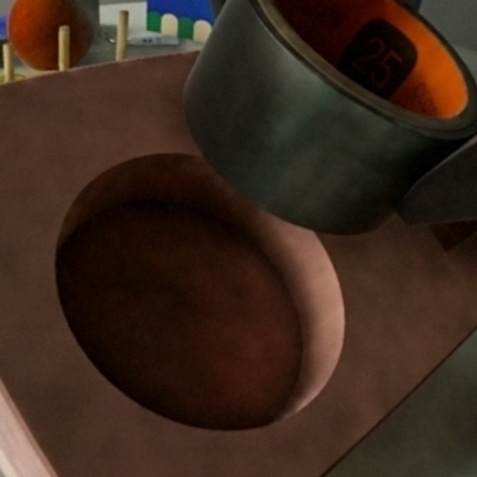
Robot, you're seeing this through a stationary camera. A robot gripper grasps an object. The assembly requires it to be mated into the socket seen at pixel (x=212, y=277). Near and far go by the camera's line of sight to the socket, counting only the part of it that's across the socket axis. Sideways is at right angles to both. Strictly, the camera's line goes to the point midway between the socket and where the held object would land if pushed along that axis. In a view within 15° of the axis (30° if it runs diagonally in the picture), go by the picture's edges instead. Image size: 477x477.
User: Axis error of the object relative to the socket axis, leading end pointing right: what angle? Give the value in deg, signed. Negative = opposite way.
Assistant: +3
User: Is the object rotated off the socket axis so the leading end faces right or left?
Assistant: right
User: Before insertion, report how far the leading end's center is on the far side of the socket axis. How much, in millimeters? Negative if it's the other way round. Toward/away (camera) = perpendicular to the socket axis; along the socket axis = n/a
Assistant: +29.6
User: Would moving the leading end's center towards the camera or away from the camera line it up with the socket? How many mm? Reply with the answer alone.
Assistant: 29.6 mm towards
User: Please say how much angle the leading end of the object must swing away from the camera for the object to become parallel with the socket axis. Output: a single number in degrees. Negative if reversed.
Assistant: +1
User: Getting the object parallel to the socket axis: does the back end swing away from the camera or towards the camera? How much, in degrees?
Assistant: 1° towards
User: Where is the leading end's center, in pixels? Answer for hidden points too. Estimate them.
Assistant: (300, 134)
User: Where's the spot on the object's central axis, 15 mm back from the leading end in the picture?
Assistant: (342, 77)
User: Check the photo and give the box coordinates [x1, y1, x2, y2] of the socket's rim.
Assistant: [55, 153, 343, 429]
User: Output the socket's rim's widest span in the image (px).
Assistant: 310
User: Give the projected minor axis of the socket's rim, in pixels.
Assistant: 252
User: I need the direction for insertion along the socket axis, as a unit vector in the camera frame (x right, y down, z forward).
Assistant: [-0.57, 0.44, 0.69]
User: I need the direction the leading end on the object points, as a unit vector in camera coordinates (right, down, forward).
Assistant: [-0.55, 0.48, 0.68]
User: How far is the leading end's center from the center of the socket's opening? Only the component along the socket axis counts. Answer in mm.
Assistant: 11.5 mm
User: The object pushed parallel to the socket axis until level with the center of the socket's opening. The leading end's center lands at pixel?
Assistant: (271, 170)
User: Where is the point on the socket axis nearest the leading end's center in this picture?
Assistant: (241, 242)
